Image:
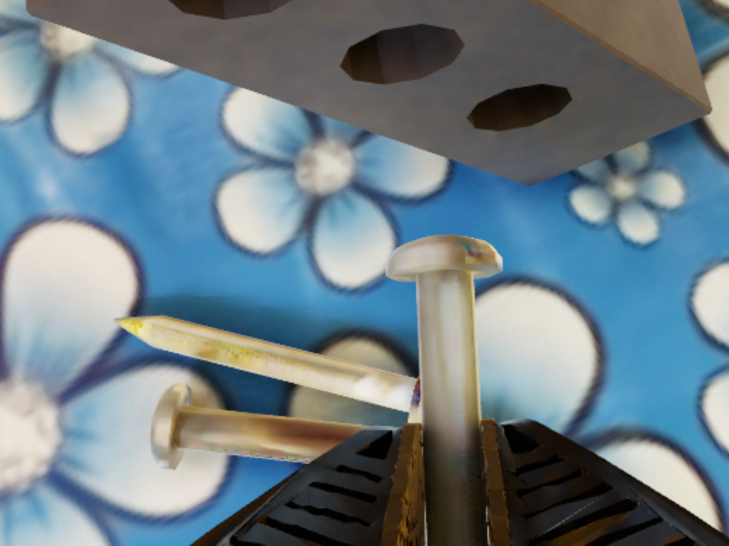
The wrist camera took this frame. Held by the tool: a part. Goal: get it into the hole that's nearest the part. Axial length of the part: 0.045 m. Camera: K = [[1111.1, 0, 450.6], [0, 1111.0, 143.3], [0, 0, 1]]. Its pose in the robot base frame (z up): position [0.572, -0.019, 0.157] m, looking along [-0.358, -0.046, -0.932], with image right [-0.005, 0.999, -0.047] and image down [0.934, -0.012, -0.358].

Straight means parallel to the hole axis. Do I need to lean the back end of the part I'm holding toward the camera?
Yes.
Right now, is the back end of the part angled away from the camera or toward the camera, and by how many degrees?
Away from the camera, 5 degrees
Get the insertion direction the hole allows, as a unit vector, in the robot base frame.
[-0.98, -0.21, 0.00]
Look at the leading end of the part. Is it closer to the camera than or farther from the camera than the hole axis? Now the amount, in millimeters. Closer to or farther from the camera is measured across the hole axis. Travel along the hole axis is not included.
2.0 mm farther
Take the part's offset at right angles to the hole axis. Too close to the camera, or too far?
Too far.
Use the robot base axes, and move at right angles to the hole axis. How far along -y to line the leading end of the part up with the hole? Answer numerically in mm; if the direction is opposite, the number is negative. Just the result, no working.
0.1
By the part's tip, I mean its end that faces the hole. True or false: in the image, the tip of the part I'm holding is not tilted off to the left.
True
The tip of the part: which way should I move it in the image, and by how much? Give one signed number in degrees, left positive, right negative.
9°
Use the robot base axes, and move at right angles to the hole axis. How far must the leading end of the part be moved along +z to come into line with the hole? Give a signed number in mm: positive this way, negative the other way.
2.0
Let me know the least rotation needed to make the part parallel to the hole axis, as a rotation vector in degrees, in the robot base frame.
[1, -5, 9]
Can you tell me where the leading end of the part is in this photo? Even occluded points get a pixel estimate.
(442, 239)
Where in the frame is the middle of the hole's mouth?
(402, 55)
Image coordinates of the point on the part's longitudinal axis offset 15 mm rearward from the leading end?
(450, 393)
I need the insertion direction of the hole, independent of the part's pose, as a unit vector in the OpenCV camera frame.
[-0.20, -0.91, 0.36]
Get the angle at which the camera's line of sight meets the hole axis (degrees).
64
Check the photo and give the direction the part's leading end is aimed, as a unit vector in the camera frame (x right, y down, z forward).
[-0.05, -0.96, 0.28]
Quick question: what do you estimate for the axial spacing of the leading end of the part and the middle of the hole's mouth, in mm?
19.9
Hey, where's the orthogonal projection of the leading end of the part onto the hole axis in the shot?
(440, 234)
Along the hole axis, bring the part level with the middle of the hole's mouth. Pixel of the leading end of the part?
(405, 63)
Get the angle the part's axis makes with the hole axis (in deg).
10
